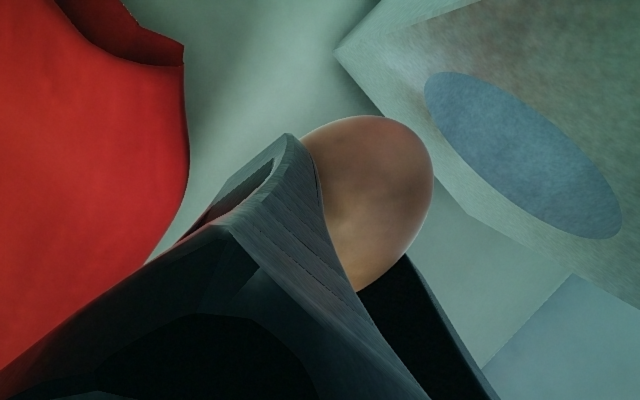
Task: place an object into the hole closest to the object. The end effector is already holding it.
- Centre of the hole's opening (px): (506,158)
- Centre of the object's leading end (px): (415,135)
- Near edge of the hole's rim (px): (562,131)
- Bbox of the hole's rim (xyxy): [424, 72, 621, 239]
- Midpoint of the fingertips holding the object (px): (328,223)
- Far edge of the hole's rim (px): (476,173)
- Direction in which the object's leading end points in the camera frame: [0.73, -0.68, -0.07]
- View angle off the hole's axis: 71 degrees
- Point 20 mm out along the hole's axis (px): (434,227)
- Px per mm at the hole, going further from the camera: 1.9

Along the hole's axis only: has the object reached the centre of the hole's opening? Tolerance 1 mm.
No
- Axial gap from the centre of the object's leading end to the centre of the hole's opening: 4.4 mm
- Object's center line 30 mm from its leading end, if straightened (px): (333,216)

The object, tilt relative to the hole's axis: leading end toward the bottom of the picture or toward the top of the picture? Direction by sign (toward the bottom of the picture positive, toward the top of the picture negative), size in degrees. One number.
1

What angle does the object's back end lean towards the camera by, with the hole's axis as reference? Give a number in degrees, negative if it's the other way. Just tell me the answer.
0

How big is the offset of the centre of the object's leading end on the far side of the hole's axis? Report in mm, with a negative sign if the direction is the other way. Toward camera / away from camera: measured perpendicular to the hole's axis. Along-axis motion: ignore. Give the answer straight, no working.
20.1

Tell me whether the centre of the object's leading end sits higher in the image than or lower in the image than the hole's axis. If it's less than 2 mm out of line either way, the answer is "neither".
Higher

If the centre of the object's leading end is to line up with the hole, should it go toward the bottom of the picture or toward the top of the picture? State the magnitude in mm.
Down, 17.9 mm
